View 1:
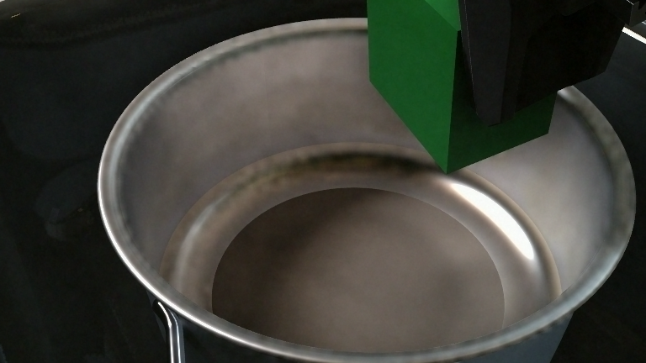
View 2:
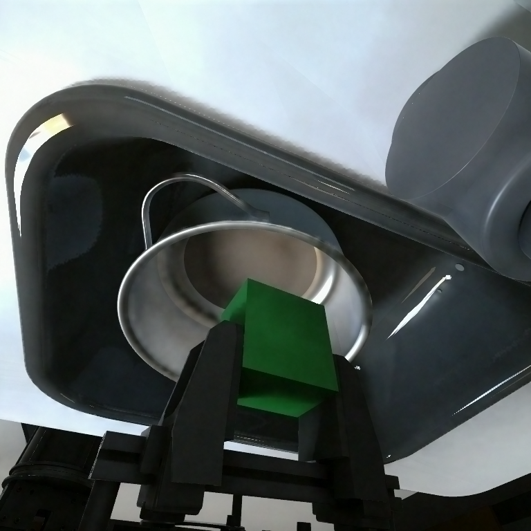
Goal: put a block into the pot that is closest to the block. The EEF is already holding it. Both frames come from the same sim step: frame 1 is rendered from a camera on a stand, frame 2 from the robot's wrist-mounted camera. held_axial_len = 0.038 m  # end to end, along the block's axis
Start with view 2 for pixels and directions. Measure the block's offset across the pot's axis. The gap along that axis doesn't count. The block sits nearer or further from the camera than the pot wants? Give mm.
Nearer, 20.2 mm.

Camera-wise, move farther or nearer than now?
Farther

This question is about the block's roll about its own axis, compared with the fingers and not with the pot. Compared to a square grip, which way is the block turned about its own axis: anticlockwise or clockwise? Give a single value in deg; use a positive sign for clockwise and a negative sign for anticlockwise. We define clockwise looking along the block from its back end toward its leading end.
0

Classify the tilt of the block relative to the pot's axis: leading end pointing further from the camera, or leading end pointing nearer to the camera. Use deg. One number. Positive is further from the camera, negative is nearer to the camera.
-7

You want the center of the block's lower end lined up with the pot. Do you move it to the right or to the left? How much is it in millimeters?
12.0 mm left

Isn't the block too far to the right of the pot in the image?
Yes

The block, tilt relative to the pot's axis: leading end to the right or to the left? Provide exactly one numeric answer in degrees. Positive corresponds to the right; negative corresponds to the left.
0
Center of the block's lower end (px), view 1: (454,105)
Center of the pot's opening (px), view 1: (362,143)
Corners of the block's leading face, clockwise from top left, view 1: (369,81), (460,48), (548,133), (446,174)
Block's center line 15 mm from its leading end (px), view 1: (458,55)
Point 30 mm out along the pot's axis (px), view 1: (367,30)
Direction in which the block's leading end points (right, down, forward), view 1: [0.08, 0.67, 0.73]
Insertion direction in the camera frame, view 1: [0.01, 0.75, 0.67]
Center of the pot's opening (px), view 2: (245,331)
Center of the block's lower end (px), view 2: (272,310)
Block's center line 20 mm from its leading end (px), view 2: (272,350)
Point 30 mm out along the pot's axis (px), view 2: (241,387)
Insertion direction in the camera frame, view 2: [0.01, -0.60, 0.80]
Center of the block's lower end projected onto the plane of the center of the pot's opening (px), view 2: (272,302)
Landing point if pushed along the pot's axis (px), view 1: (451,122)
